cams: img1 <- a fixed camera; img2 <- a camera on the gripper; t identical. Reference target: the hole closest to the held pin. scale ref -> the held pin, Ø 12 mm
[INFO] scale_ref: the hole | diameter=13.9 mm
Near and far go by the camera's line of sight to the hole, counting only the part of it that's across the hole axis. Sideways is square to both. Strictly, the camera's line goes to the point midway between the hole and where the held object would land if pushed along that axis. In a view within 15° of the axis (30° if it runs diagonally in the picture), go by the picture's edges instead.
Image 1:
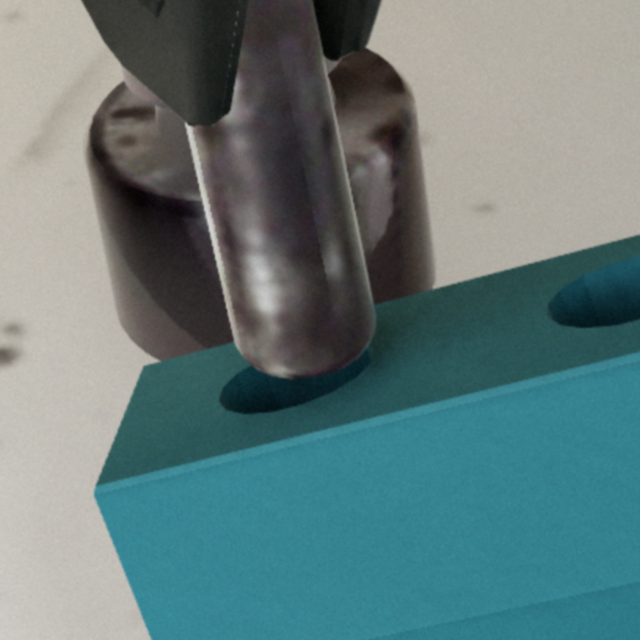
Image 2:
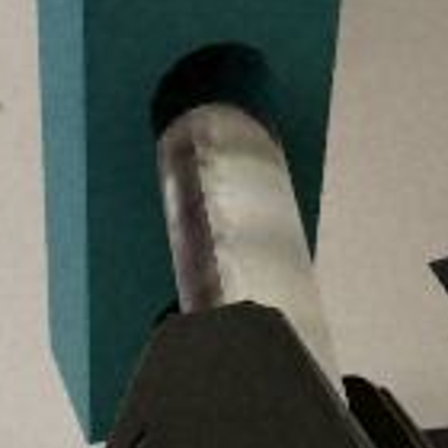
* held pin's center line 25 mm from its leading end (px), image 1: (253, 88)
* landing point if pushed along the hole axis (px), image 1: (318, 373)

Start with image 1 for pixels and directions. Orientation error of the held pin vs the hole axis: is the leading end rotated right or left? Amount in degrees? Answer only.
left, 8°

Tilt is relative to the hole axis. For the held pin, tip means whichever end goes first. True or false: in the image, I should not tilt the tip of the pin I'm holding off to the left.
True
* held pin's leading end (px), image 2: (216, 141)
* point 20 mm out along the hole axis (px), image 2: (290, 218)
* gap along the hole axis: 2.6 mm

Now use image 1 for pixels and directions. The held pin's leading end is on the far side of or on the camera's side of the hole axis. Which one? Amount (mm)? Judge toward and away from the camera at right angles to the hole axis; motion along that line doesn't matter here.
camera's side, 1.5 mm

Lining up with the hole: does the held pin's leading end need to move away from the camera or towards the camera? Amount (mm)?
away, 1.5 mm

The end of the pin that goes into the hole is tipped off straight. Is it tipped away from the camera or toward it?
away

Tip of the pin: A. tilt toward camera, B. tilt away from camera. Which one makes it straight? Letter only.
A
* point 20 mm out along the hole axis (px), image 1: (215, 166)
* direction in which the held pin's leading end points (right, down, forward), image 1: [0.25, 0.91, 0.34]
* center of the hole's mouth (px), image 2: (218, 107)
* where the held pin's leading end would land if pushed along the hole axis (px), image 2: (208, 127)
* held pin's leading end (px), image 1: (308, 345)
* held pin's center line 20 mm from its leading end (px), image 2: (248, 290)
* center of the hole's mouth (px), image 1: (295, 375)

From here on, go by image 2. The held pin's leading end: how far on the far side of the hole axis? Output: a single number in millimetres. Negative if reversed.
1.4

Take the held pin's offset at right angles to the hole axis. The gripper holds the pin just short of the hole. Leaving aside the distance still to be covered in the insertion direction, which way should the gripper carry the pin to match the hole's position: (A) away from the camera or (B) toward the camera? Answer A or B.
B
